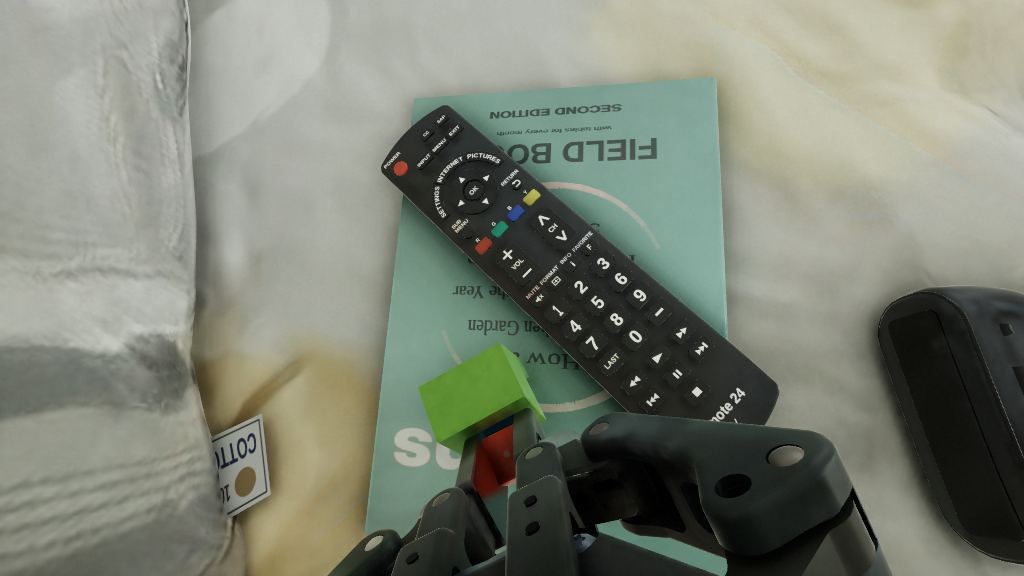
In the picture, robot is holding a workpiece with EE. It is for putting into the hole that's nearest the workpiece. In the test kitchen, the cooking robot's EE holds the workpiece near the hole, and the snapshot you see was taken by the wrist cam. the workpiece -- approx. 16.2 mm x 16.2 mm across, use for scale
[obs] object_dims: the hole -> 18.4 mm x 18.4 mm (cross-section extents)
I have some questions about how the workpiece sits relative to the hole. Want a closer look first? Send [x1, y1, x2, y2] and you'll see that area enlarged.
[440, 390, 550, 500]
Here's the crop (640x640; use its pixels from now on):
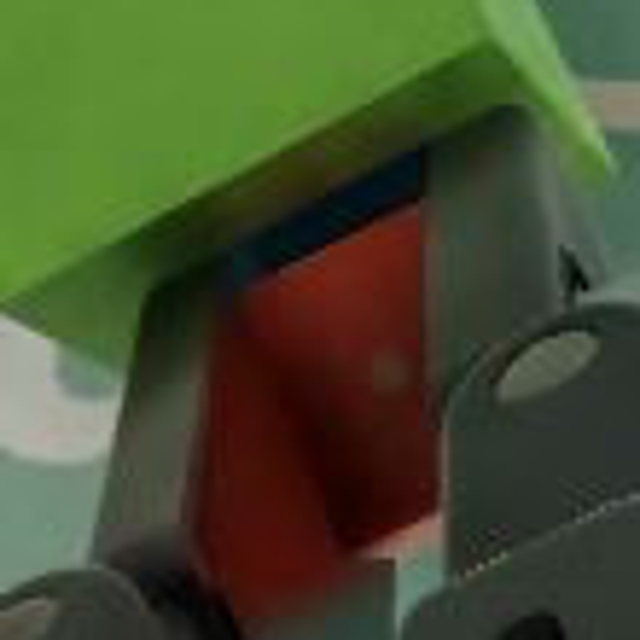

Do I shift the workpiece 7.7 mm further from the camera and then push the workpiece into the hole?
Not yet. Swing the workpiece's back end 7.6° nearer to the camera, pivoting on its leading end. Then make that move, and guide it straight in.

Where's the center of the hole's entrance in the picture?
(353, 237)

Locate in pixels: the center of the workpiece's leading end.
(365, 253)

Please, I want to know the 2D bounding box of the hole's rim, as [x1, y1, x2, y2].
[179, 133, 514, 333]

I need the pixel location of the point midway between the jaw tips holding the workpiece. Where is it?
(408, 332)

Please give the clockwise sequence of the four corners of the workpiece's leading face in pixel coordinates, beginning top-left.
(212, 301), (454, 178), (507, 208), (284, 321)

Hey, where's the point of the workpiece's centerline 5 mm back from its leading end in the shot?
(398, 330)

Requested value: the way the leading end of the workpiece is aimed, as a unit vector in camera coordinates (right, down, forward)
[-0.40, -0.81, 0.43]

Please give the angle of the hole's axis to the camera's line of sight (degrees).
71.4°

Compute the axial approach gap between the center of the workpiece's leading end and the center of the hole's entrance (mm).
3.8 mm

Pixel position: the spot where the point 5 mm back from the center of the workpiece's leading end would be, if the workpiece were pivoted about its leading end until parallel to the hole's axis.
(397, 327)

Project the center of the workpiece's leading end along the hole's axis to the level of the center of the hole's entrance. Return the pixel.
(342, 197)

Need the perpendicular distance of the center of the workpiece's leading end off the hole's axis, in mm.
7.7 mm
